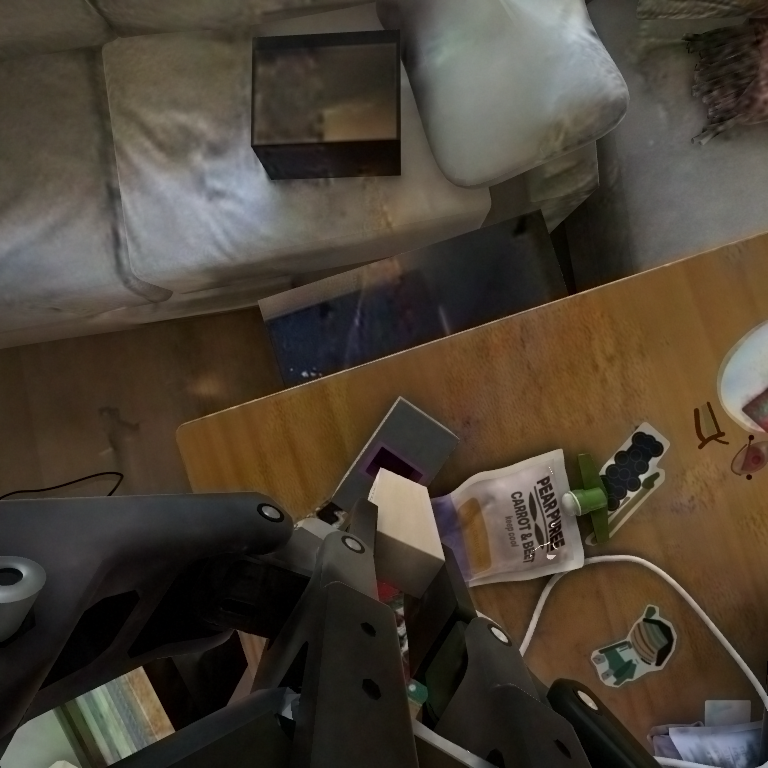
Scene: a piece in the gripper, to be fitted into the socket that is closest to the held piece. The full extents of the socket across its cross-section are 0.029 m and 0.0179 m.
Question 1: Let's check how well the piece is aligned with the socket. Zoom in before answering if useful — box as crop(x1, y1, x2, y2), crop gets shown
crop(310, 430, 480, 600)
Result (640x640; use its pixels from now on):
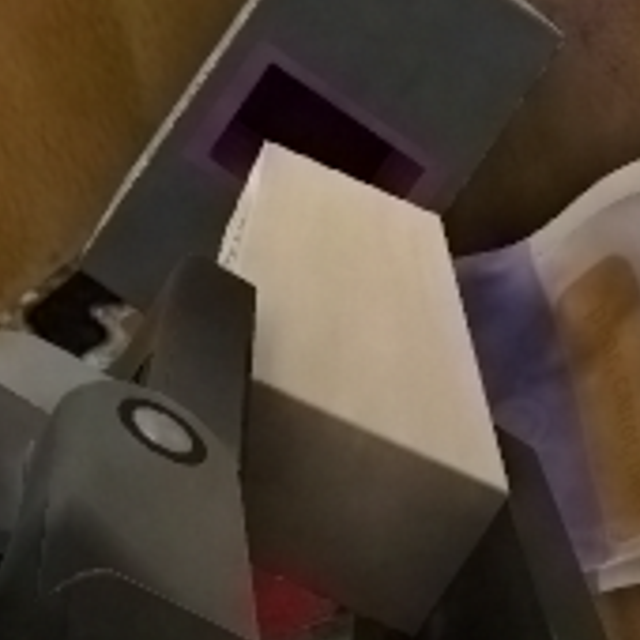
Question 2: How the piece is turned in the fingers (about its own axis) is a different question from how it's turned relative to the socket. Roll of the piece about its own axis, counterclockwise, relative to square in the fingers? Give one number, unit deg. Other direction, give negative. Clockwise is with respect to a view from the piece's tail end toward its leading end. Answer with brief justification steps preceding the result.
Across its leading end, its midline runs from (245, 186) to (420, 264)
Square in the fingers, that would run from (250, 175) to (414, 275)
So it's rolled about 8° counterclockwise
=> 8
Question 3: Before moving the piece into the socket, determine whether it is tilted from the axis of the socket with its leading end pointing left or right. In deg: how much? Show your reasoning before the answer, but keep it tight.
Leading end at (332, 225)
50 mm back along its center line: (330, 379)
If it were straight, that would be at (334, 376)
The difference has a component of 4.6 px left
At about 10.61 px/mm, that's 4.6 / 10.61 = 0.4 mm
Its tail end leans asin(0.4 / 50) = 0° that way
=> 0 deg
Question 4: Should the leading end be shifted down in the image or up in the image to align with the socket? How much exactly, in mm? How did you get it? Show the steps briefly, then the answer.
Leading end at (332, 225), socket at (315, 162)
Gap along the axis ≈ 35.0 mm
Pushed straight in, it lands at (331, 161)
Its miss has a component of 1.4 px up in the image
Scale that way ≈ 6.45 px/mm
Offset = 1.4 / 6.45 = 0.2 mm
=> Down, 0.2 mm
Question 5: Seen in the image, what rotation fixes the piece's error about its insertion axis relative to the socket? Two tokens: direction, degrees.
clockwise 11
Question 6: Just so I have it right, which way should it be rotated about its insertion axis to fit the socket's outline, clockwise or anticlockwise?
Clockwise
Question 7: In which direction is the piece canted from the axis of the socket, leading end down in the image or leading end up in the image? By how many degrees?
0 deg
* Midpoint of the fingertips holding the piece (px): (307, 450)
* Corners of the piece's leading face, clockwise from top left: (265, 138), (441, 216), (399, 312), (224, 234)
